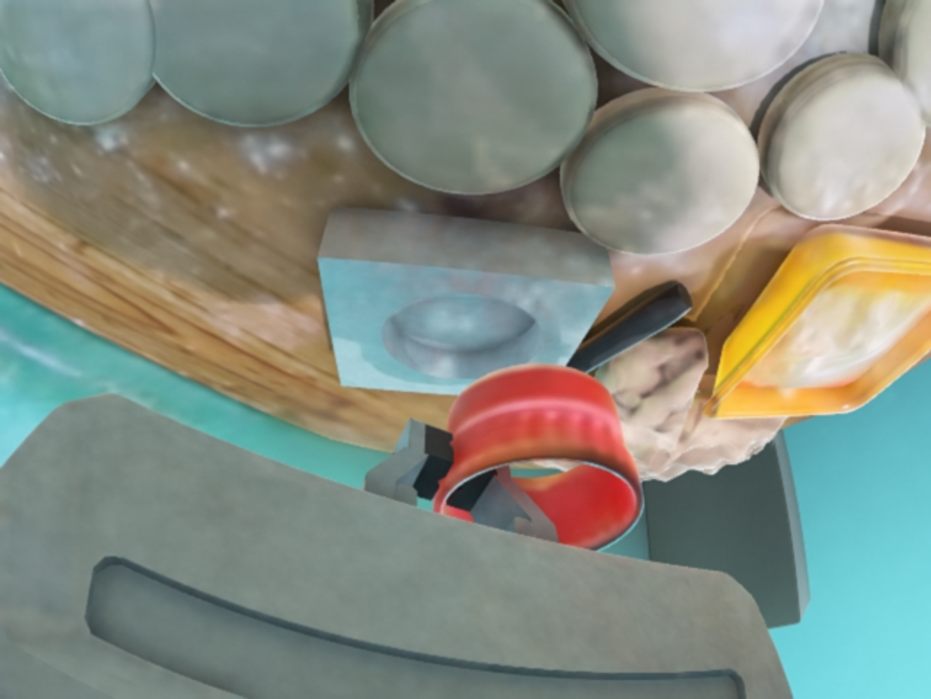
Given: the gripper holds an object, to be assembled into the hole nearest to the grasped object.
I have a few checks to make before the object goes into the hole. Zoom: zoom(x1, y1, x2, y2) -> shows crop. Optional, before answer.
zoom(250, 90, 690, 530)
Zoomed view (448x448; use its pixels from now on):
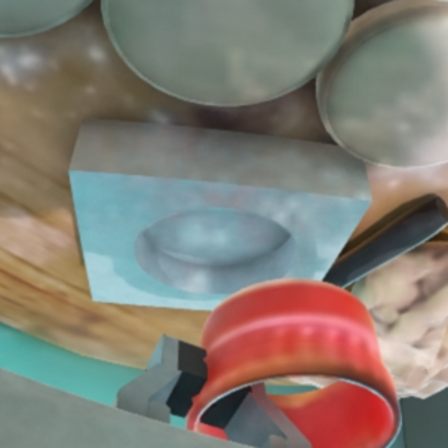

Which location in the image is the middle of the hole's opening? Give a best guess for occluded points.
[215, 256]

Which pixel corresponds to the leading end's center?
[288, 344]

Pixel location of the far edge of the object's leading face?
[284, 396]

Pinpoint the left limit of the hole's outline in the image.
[135, 258]

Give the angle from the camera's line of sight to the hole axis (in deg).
59

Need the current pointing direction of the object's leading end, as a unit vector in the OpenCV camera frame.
[0.04, -0.62, 0.78]

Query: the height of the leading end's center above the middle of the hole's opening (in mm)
41.9

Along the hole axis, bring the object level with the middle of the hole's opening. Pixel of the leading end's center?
[283, 249]

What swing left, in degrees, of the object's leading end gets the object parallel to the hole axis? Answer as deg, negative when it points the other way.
0

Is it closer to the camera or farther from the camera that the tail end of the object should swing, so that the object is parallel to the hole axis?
Farther

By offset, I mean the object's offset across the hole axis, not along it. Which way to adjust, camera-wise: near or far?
Far.

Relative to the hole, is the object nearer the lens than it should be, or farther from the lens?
Nearer
